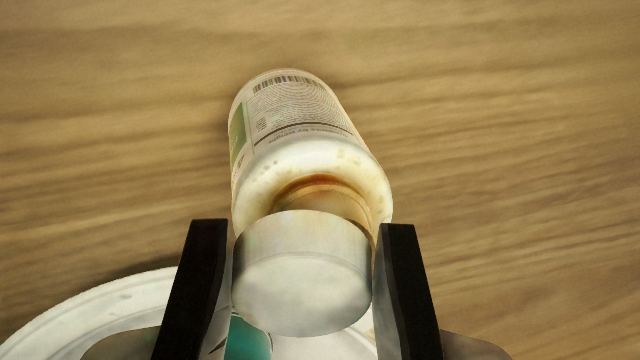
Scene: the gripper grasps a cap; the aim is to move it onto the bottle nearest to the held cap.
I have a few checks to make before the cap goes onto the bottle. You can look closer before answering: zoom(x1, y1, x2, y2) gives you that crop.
zoom(170, 110, 420, 360)
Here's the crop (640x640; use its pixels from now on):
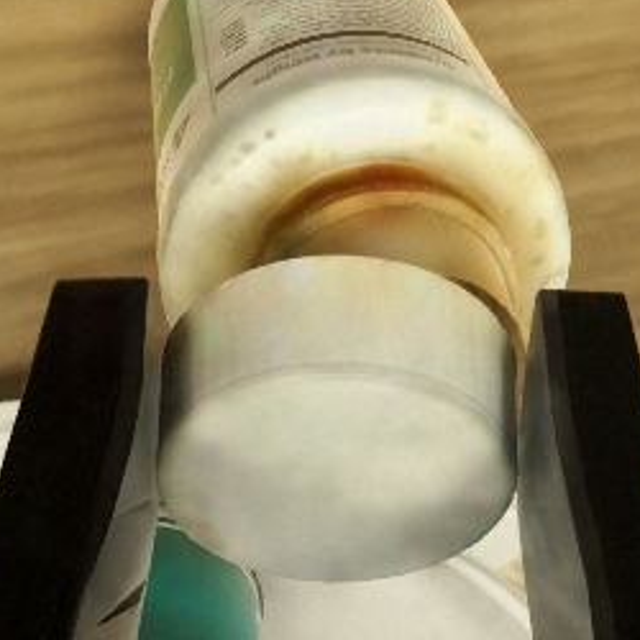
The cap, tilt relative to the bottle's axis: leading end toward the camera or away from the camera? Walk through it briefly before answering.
Leading end at [338, 371]
10 mm back along its center line: [338, 474]
If it were straight, that would be at [356, 444]
The difference has a component of 28.7 px away from the camera
At about 11.04 px/mm, that's 28.7 / 11.04 = 2.6 mm
Its tail end leans asin(2.6 / 10) = 15° that way, so its leading end points toward the camera
So: toward
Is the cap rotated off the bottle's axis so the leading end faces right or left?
right
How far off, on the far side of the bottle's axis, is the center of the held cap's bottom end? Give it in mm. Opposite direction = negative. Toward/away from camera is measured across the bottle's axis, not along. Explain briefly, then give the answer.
Leading end at [338, 371], bottle at [405, 381]
Gap along the axis ≈ 10.1 mm
Pushed straight on, it lands at [323, 307]
Its miss has a component of 93.4 px toward the camera
Scale that way ≈ 9.73 px/mm
Offset = 93.4 / 9.73 = 9.6 mm
So: -9.6
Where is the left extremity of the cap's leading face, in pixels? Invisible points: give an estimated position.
[168, 392]
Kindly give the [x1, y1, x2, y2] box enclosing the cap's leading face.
[163, 247, 514, 475]
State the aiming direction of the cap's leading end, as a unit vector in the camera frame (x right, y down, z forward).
[-0.02, -0.68, 0.74]
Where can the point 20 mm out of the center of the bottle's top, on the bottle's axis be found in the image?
[450, 523]
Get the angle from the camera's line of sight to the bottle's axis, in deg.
34 deg
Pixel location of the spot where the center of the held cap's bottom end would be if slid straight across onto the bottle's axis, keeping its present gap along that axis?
[426, 447]
